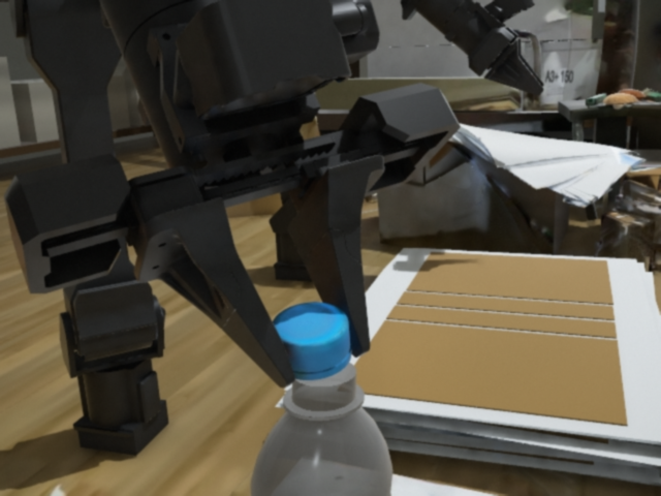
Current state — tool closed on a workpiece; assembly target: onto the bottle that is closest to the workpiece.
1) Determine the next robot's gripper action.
Tilt the workpiece's rear end 2° right and 12° to the far side, pivoting on its lower end. Move the workpiece 0.45 cm right and 0.17 cm to the near side. Then slide it straight on.
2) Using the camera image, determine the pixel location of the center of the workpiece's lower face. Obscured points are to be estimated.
(312, 355)
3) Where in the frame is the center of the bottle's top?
(324, 371)
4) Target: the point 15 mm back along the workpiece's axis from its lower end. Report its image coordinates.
(309, 324)
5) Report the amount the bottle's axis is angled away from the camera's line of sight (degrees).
64°
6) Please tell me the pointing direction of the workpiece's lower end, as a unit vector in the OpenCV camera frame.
[0.07, 0.88, 0.48]
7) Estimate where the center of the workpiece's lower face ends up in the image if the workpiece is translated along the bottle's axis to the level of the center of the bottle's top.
(313, 370)
